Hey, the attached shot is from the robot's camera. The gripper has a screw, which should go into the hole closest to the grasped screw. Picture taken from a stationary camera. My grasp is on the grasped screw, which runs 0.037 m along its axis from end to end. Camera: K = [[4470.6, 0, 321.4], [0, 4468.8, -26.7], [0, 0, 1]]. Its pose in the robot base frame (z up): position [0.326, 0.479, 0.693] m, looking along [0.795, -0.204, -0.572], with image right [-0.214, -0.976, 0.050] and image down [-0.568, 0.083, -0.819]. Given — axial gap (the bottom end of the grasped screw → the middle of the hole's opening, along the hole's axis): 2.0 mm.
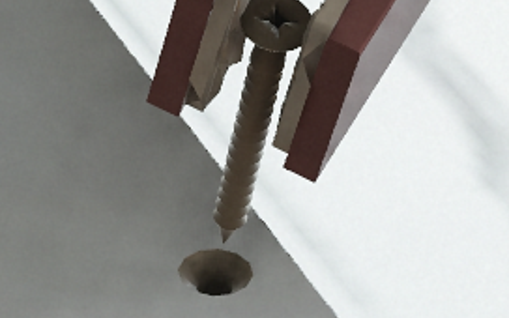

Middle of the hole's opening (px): (215, 272)
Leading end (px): (223, 243)
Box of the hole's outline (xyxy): [183, 252, 246, 292]
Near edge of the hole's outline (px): (214, 292)
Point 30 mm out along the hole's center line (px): (226, 36)
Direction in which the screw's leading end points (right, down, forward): [-0.16, 0.64, 0.75]
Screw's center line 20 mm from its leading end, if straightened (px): (230, 88)
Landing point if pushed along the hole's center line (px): (222, 258)
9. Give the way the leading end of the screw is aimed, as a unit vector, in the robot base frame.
[0.27, 0.06, -0.96]
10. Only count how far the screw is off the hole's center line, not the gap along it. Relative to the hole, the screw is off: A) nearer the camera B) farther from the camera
B
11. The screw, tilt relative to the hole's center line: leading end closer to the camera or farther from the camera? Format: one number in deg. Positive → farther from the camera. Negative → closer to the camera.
14
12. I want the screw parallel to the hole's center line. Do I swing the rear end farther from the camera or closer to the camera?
Farther
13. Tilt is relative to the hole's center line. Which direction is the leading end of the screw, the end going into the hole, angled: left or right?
left
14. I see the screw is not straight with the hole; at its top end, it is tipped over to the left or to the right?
It is tipped to the right.
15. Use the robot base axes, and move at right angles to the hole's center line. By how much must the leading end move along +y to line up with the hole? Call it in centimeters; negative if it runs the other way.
0.12
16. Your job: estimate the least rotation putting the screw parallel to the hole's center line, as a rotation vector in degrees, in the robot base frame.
[-3, 15, 0]
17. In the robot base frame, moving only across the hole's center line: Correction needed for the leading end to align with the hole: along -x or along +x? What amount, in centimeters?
0.21 cm -x
